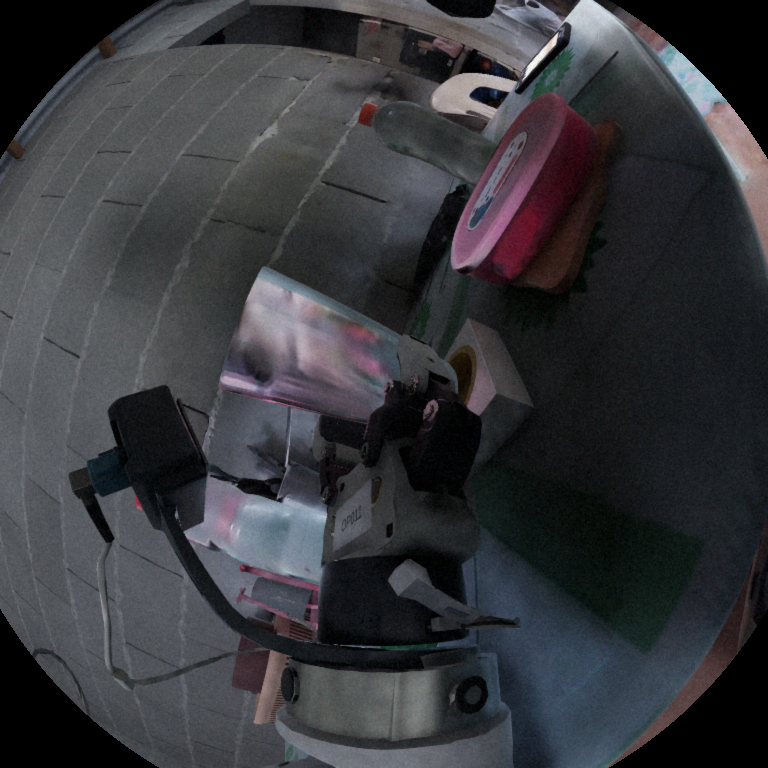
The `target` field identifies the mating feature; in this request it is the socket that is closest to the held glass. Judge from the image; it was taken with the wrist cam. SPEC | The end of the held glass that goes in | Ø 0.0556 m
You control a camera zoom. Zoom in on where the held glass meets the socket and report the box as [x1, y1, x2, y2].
[150, 160, 510, 520]
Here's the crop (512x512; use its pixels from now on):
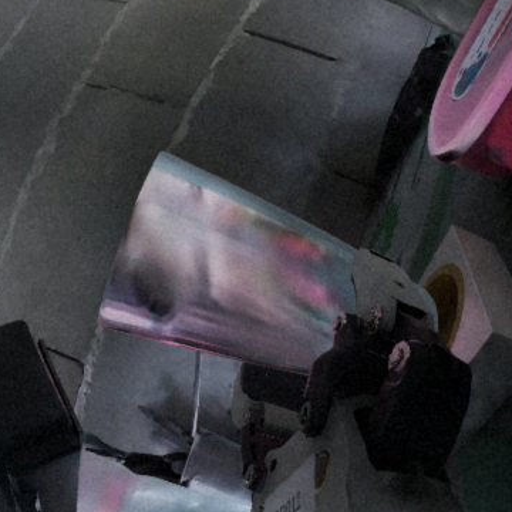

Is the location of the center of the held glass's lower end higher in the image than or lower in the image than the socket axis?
Lower

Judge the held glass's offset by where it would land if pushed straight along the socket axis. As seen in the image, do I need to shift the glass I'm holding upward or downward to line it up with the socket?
upward

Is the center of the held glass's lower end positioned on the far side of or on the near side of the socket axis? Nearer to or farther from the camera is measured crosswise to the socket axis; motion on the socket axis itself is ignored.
Near side

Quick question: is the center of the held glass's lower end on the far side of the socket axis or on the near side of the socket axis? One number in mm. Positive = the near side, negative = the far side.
3.8

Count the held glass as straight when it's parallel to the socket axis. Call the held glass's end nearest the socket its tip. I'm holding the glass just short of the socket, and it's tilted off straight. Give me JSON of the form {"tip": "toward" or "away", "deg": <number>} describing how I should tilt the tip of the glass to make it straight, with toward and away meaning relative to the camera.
{"tip": "toward", "deg": 17}

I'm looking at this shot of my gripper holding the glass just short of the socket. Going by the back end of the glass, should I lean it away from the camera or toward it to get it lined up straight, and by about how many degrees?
Away from the camera, 17°

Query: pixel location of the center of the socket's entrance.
[427, 327]

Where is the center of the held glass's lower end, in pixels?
[402, 338]

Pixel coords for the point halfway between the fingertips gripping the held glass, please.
[335, 301]

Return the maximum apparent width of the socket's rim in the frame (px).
114

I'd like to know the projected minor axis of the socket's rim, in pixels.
43

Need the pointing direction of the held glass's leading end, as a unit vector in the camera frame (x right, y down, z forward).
[0.84, 0.30, 0.46]

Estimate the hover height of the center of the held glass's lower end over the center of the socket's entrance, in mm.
12.2

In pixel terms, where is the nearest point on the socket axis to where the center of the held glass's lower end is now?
[406, 319]

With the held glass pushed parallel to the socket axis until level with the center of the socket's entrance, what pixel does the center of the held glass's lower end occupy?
[424, 345]

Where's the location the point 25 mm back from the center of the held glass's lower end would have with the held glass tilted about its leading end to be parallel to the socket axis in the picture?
[355, 321]
